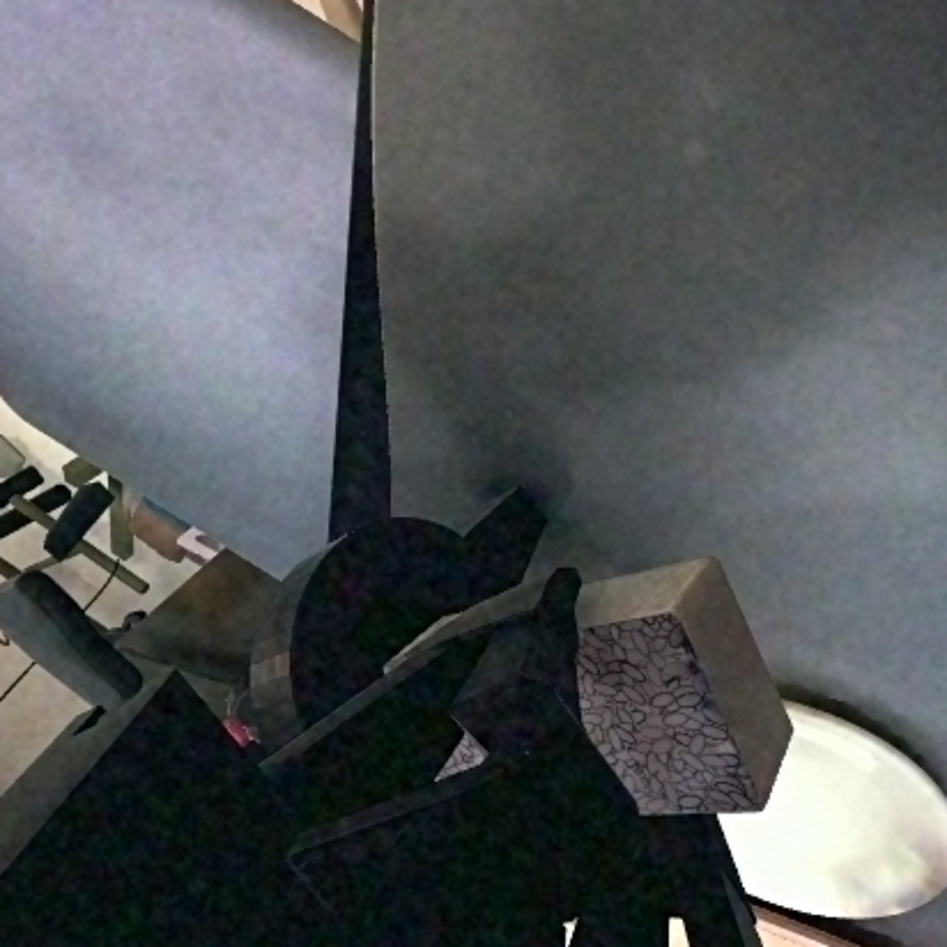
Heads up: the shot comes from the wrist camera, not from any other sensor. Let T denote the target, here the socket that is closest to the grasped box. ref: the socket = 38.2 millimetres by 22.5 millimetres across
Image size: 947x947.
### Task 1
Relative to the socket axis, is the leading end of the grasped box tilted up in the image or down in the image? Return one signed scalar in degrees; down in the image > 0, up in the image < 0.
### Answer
-4
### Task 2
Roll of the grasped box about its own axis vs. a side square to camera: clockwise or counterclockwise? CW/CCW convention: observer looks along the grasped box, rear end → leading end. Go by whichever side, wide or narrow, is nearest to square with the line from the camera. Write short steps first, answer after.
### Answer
Across its leading end, its midline runs from x=410, y=640 to x=479, y=786
Square to the camera, that would run from x=439, y=629 to x=451, y=805
So it's rolled about 29° counterclockwise
Answer: counterclockwise
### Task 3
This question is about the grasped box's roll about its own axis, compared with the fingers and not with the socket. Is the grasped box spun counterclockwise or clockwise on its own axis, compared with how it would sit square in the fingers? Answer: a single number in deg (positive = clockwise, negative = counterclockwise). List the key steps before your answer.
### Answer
Across its leading end, its midline runs from x=410, y=640 to x=479, y=786
Square in the fingers, that would run from x=399, y=653 to x=489, y=771
So it's rolled about 14° clockwise
Answer: +14
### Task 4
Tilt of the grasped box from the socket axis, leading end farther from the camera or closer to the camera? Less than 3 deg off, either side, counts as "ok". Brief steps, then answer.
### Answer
If it were straight, the grasped box would be seen about 38° from end-on
It's seen about 44° from end-on
Its rear end leans 44 - 38 = 6° farther from the camera, so its leading end points closer to the camera
Answer: closer
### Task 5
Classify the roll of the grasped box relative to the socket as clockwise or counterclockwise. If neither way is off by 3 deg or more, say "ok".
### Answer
clockwise
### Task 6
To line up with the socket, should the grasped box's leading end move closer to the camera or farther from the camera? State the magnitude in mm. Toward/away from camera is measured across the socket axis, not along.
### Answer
4.8 mm farther
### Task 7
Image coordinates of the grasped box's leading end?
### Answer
x=445, y=714
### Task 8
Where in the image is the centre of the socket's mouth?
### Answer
x=427, y=658
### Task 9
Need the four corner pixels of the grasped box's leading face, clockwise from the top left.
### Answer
x=379, y=667, x=439, y=616, x=504, y=756, x=451, y=820
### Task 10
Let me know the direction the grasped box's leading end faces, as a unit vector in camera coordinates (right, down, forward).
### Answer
[-0.77, 0.31, 0.56]
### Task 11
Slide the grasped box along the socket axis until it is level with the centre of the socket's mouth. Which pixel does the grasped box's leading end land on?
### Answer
x=423, y=719
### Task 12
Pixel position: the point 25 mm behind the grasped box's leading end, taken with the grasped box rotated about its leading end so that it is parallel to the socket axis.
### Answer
x=519, y=696
